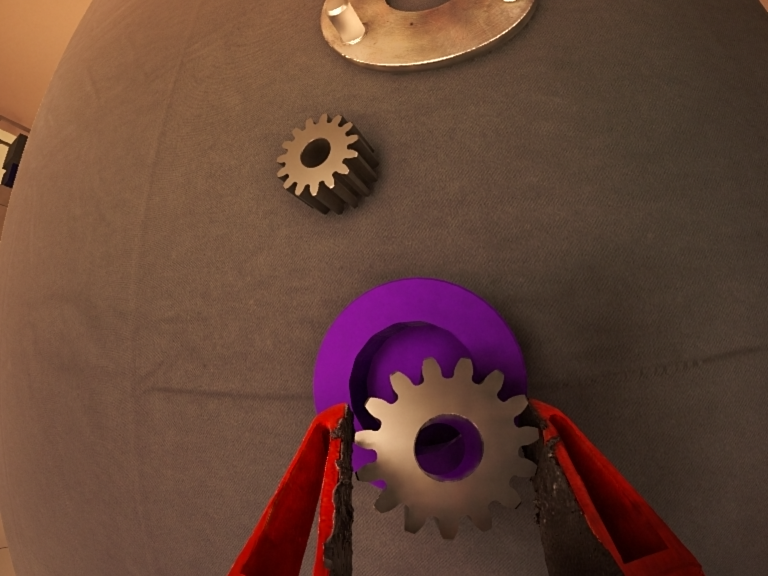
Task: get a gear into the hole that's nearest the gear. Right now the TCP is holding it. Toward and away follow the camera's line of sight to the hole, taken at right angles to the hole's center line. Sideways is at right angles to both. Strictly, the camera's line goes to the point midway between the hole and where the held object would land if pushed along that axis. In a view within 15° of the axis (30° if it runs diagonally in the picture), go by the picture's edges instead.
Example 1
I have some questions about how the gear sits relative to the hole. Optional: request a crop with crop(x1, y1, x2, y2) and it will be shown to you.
crop(280, 186, 670, 576)
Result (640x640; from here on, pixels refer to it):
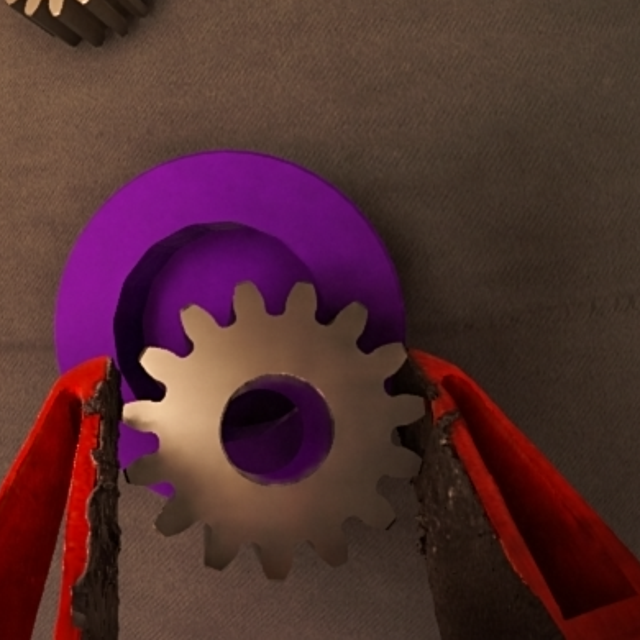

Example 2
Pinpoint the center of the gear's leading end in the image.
(260, 431)

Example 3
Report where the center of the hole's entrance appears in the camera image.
(216, 332)

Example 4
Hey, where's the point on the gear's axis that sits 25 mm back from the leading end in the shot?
(276, 429)

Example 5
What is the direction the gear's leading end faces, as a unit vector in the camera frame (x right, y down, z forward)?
[0.05, 0.40, 0.91]

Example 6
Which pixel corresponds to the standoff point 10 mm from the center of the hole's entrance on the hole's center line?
(200, 336)

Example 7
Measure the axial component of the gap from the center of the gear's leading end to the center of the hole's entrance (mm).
10.5 mm

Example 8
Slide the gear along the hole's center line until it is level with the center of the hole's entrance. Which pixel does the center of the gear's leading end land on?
(272, 419)

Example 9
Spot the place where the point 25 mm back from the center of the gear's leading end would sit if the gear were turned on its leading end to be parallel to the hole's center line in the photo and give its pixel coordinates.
(221, 469)

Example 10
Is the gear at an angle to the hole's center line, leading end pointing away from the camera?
yes

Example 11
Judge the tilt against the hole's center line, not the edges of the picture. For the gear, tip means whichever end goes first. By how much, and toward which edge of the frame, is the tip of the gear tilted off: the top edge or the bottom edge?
3° toward the bottom edge

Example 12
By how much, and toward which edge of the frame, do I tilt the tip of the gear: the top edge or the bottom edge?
3° toward the top edge

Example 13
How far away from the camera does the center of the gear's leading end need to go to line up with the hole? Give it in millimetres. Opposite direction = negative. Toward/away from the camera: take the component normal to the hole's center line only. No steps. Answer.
1.3

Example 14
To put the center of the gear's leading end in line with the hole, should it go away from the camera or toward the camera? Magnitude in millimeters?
away, 1.3 mm
